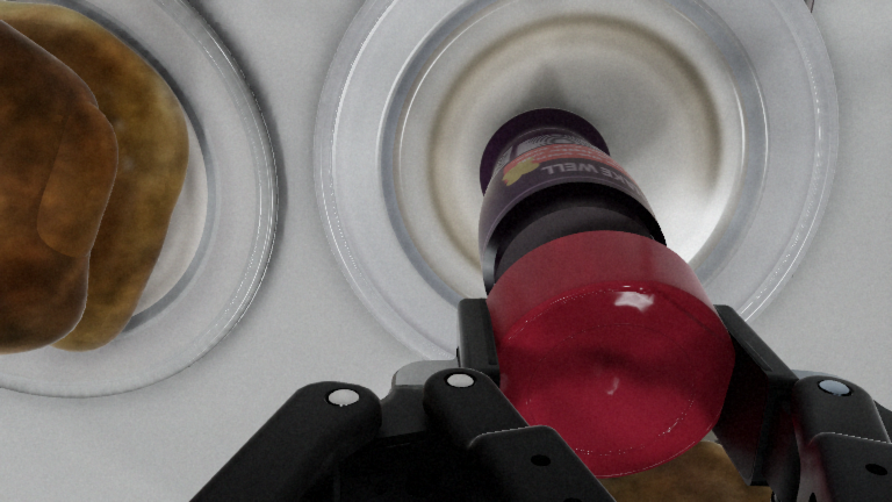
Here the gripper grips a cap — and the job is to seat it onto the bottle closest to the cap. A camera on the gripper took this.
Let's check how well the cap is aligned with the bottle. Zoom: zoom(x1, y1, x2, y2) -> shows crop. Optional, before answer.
zoom(460, 90, 820, 450)
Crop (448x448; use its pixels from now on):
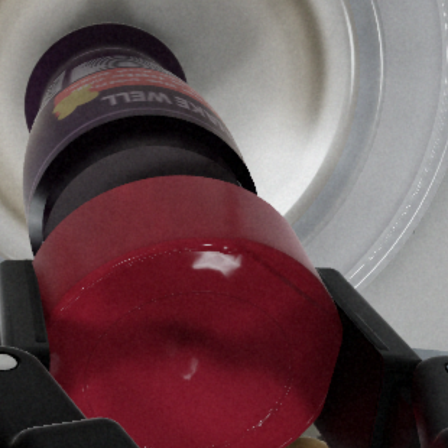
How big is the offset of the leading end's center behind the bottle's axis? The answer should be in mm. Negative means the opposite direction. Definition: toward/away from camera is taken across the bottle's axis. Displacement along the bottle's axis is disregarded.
0
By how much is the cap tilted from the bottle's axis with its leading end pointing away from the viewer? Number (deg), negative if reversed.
-9
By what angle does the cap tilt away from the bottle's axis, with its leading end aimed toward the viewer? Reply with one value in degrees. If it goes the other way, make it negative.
9
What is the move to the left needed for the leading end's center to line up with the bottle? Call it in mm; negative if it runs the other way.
0
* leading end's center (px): (164, 298)
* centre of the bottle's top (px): (150, 248)
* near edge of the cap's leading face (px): (127, 181)
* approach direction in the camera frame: [0.04, -0.36, 0.93]
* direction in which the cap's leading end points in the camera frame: [-0.01, -0.50, 0.87]
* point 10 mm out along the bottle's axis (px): (157, 270)
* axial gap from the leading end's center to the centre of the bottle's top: 21 mm
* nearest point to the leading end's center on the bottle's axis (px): (165, 296)
